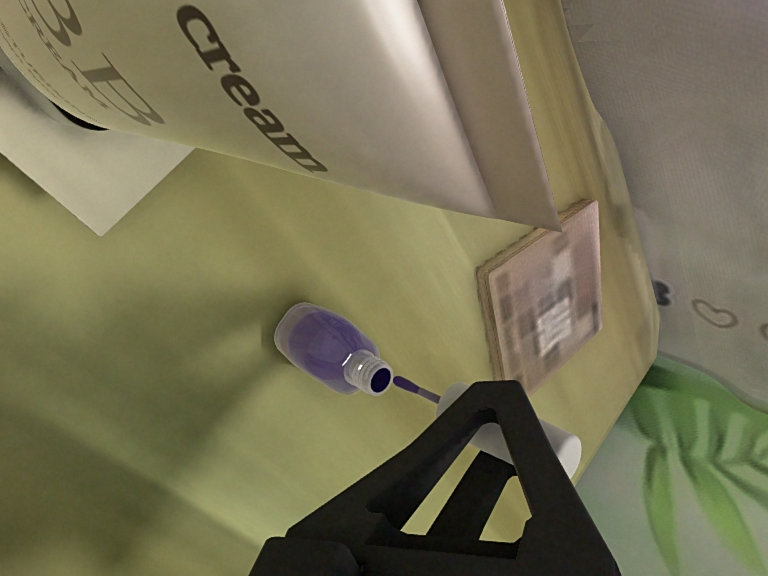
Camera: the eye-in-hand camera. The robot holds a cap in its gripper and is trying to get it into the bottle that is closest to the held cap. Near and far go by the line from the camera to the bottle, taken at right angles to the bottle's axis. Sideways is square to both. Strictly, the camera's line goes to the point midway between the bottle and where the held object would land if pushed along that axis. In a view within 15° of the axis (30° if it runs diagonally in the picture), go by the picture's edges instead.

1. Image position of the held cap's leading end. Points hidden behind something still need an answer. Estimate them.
[395, 379]
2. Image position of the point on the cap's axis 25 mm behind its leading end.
[447, 404]
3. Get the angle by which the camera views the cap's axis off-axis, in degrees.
48
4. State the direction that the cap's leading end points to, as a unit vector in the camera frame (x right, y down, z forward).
[-0.66, -0.20, 0.72]
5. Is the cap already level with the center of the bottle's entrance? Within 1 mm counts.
Yes
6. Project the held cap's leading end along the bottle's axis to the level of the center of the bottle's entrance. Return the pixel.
[395, 379]
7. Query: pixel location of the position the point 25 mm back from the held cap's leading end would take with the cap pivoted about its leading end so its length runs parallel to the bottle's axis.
[445, 409]
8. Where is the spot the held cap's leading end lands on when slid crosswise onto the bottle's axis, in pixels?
[381, 380]
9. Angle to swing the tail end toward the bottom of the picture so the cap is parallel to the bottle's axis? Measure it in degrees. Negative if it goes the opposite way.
4
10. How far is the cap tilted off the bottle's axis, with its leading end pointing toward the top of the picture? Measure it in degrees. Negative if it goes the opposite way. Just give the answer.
-4
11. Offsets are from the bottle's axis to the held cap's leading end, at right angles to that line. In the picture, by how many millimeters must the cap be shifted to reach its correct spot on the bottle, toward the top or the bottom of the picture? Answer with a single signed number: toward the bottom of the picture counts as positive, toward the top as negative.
+2.8 mm
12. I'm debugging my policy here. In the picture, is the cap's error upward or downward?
Upward
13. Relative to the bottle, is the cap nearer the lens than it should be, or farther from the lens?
Farther
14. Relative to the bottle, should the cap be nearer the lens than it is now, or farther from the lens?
Nearer
